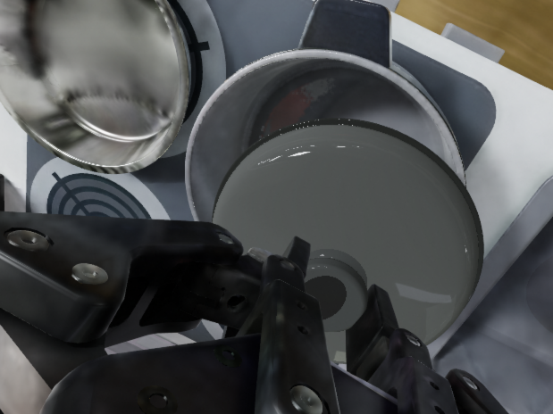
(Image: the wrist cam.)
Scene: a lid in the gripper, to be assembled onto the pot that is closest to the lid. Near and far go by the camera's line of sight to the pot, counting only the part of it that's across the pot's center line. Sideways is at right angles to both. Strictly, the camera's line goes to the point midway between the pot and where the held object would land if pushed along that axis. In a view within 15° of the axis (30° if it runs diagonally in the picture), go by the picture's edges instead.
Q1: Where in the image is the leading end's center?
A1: (339, 252)
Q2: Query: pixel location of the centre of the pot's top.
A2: (315, 204)
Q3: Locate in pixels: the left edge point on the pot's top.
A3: (185, 147)
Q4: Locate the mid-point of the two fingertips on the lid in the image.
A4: (328, 283)
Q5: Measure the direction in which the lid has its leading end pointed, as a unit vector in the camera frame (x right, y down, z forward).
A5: [0.20, -0.46, 0.87]
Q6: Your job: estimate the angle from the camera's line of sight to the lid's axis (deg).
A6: 33
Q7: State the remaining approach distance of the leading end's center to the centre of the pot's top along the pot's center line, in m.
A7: 0.002 m
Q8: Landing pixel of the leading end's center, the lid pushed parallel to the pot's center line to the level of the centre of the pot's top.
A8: (340, 250)
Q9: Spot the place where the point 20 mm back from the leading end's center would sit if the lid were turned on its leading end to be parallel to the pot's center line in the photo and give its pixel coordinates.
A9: (331, 277)
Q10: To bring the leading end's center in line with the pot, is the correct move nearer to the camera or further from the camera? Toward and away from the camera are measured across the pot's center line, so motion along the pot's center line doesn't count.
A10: nearer
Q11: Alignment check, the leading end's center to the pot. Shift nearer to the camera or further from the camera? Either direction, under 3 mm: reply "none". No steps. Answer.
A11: nearer
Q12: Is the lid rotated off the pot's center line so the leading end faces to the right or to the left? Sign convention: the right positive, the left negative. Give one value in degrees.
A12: -1
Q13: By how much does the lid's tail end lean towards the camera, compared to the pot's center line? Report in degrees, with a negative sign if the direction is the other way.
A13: -1
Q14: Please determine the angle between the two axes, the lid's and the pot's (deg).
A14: 1
